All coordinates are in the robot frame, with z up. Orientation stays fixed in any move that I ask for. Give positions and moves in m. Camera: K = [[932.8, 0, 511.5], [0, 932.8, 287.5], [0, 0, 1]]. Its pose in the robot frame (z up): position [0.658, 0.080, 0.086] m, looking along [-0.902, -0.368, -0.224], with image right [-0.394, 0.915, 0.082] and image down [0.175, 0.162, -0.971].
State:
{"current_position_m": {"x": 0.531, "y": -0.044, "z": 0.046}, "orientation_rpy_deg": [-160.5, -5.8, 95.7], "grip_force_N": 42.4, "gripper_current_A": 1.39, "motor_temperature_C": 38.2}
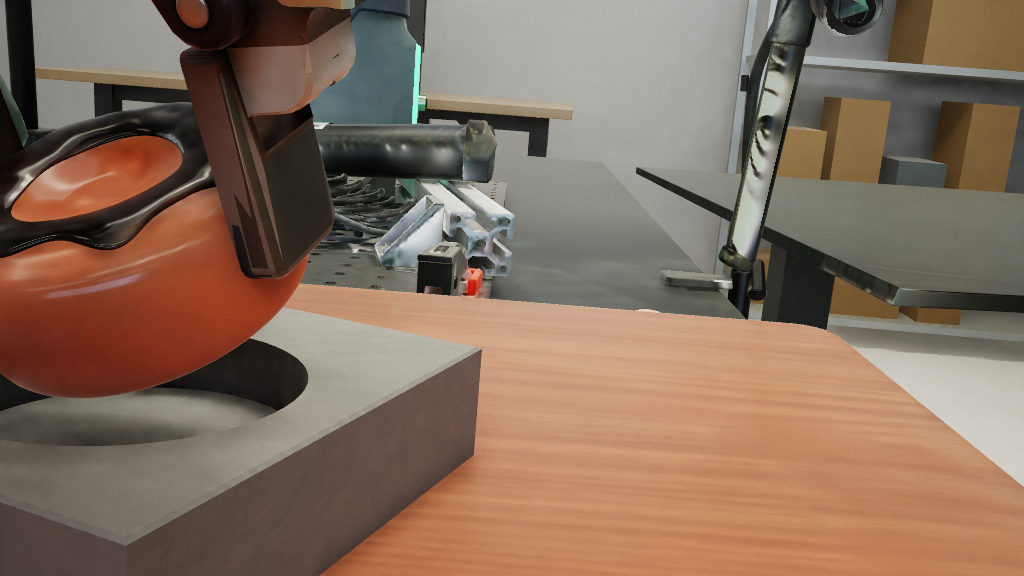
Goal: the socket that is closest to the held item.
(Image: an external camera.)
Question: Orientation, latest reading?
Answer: [-160.5, -5.8, 95.7]
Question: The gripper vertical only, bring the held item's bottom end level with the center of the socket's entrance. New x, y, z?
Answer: {"x": 0.531, "y": -0.044, "z": 0.031}
